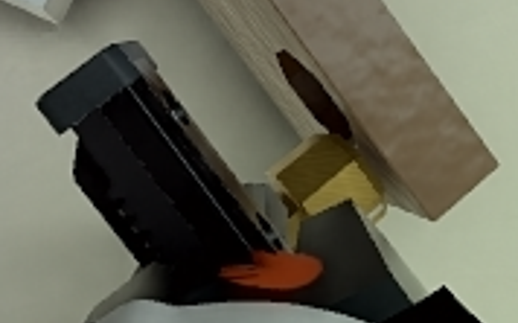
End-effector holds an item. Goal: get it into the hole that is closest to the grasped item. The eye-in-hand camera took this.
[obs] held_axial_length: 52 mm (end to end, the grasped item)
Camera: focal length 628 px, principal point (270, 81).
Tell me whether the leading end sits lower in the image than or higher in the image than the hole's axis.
lower
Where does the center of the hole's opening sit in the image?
(314, 98)
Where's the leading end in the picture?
(357, 166)
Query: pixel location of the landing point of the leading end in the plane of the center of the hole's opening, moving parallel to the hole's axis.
(363, 161)
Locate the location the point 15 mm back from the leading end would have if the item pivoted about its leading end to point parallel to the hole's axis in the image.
(313, 202)
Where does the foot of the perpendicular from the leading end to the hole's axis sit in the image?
(308, 104)
